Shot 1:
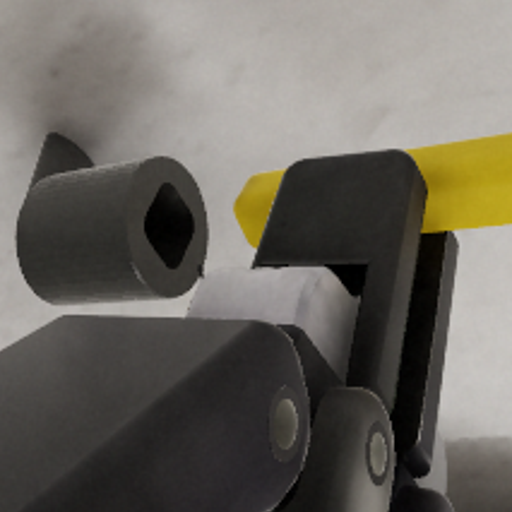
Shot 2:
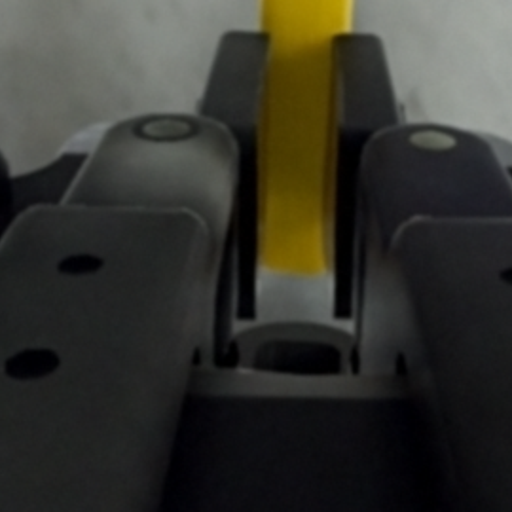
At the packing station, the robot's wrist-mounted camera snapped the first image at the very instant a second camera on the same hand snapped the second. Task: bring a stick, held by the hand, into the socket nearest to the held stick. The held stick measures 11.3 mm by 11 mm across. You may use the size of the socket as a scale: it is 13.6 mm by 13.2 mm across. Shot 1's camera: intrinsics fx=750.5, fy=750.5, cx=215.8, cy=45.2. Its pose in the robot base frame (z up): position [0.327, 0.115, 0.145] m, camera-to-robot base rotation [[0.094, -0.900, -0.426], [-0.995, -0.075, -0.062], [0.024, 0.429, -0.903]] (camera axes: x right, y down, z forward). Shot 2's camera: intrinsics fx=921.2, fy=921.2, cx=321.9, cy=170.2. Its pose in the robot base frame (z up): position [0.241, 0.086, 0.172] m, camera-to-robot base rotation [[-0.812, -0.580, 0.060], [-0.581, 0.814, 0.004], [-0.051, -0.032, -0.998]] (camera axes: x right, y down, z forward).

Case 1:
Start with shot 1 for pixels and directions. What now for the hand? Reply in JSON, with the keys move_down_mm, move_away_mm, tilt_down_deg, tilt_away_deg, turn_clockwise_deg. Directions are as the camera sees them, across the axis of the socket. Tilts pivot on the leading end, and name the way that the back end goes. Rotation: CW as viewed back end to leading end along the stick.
{"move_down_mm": 0.5, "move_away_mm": 0.1, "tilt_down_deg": 0, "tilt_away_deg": 0, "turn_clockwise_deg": -8}

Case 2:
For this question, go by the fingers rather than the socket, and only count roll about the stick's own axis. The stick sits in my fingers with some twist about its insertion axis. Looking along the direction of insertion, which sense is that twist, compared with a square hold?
Clockwise

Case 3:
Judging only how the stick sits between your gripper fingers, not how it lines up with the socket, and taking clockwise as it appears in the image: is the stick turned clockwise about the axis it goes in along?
Yes
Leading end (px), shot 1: [246, 212]
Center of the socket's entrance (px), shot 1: [170, 225]
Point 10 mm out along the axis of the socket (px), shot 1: [215, 219]
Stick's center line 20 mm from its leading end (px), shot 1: [351, 198]
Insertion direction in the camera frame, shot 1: [-0.84, 0.22, 0.50]
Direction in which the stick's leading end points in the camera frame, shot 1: [-0.84, 0.22, 0.49]
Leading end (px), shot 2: [297, 263]
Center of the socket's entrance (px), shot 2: [296, 364]
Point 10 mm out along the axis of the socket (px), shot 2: [298, 305]
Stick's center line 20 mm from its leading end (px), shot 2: [302, 132]
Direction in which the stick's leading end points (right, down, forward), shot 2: [-0.04, 0.94, 0.34]
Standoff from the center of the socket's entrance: 16.8 mm
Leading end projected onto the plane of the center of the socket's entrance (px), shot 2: [294, 363]
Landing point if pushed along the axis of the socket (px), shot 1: [169, 222]
